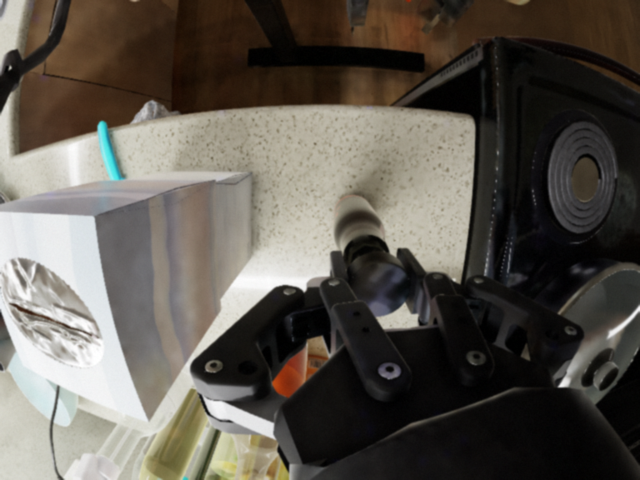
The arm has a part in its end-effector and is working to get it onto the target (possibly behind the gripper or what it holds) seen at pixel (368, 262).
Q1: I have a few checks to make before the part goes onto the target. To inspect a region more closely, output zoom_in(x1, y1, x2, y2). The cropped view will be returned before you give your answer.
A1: zoom_in(290, 200, 410, 320)
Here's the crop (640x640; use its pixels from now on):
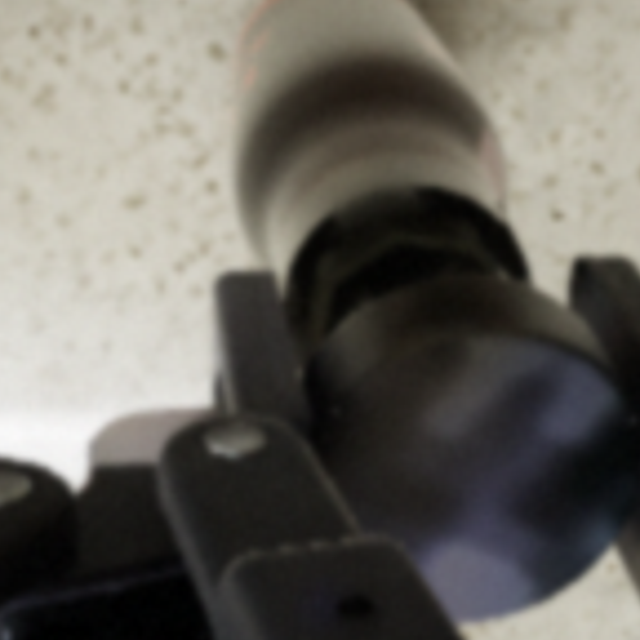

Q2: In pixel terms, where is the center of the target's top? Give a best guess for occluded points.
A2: (417, 334)

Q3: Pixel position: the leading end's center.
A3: (451, 420)

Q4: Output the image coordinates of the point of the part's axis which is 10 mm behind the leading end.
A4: (471, 476)

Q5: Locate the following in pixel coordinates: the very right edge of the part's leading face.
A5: (608, 366)

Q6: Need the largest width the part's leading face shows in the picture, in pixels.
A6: 331 px

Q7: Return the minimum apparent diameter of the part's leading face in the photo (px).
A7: 275 px

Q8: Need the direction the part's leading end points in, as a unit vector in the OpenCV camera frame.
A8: [-0.03, -0.40, 0.91]

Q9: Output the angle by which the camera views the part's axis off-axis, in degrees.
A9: 33.4 degrees

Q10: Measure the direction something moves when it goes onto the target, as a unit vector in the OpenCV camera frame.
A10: [0.04, -0.28, 0.96]

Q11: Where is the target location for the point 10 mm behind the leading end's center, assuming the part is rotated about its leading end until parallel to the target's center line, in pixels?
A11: (465, 463)

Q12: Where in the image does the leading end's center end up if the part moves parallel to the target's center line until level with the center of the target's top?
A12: (409, 288)

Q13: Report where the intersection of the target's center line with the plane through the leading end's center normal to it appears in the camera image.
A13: (460, 475)

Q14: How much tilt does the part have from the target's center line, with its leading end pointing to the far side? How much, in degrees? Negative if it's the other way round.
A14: -8.6

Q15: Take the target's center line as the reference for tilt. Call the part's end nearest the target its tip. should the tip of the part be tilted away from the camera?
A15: yes

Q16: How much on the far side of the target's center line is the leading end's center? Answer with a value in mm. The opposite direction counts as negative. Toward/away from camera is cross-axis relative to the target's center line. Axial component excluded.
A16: -6

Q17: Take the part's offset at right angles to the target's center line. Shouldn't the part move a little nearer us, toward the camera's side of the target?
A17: No
